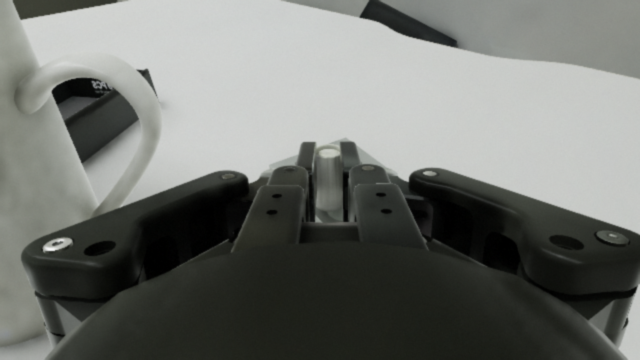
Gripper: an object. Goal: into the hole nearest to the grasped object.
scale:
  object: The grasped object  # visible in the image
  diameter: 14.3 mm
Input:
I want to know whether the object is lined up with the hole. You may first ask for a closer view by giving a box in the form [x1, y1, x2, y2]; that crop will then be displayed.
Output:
[280, 140, 400, 260]
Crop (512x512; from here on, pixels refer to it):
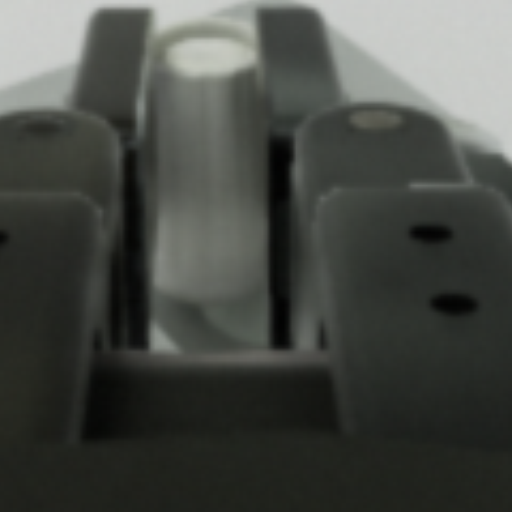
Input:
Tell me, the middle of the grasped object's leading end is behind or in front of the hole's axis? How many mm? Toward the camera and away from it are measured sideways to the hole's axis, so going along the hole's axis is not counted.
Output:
behind, 2.5 mm
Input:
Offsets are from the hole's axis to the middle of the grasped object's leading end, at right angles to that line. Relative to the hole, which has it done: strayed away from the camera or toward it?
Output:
away
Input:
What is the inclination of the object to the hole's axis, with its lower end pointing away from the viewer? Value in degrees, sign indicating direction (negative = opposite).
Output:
-6
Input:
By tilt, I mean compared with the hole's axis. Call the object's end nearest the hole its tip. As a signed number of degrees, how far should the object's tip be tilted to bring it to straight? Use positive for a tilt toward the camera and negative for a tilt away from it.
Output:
-6°
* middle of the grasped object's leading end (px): (214, 269)
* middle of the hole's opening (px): (280, 288)
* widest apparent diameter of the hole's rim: 169 px
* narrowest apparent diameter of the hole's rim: 111 px
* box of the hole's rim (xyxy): [195, 235, 364, 346]
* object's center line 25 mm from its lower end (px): (206, 69)
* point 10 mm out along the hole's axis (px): (280, 217)
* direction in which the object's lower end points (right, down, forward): [0.04, 0.85, 0.52]
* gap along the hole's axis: 0.7 mm
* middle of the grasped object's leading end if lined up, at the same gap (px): (280, 283)
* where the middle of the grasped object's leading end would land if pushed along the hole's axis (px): (214, 274)
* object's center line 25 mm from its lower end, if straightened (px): (208, 82)
